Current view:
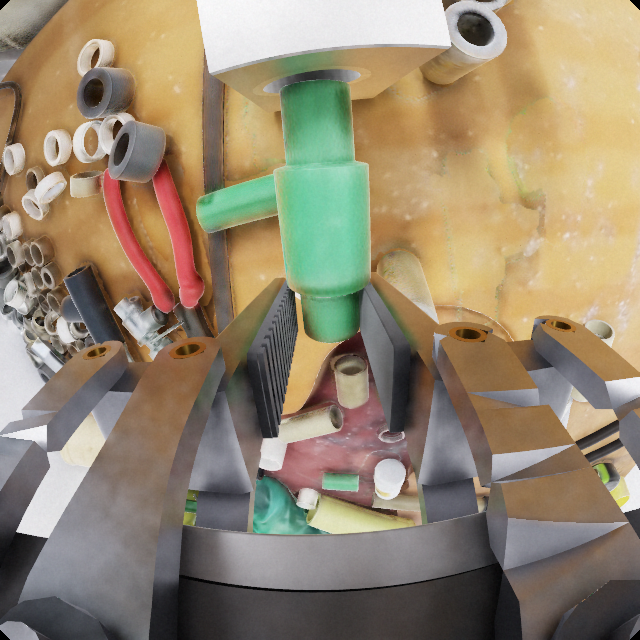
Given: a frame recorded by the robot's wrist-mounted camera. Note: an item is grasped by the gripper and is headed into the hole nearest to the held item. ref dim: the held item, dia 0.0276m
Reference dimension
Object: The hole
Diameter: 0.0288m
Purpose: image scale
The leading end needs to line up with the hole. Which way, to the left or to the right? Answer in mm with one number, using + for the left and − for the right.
0.5
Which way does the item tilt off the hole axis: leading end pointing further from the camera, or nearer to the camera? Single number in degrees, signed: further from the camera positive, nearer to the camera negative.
1
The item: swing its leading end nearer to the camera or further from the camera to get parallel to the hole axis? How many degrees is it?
nearer, 1°
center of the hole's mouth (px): (311, 81)
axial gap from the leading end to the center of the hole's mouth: 2.6 mm
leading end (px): (314, 86)
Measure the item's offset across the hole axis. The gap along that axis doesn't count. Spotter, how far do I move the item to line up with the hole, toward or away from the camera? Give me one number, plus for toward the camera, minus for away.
-4.3 mm
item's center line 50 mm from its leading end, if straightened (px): (340, 244)
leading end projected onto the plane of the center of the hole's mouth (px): (313, 78)
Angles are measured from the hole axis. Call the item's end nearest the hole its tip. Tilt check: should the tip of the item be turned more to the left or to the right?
left
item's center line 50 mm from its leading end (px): (326, 247)
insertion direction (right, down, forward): [-0.16, -0.83, -0.53]
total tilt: 5°
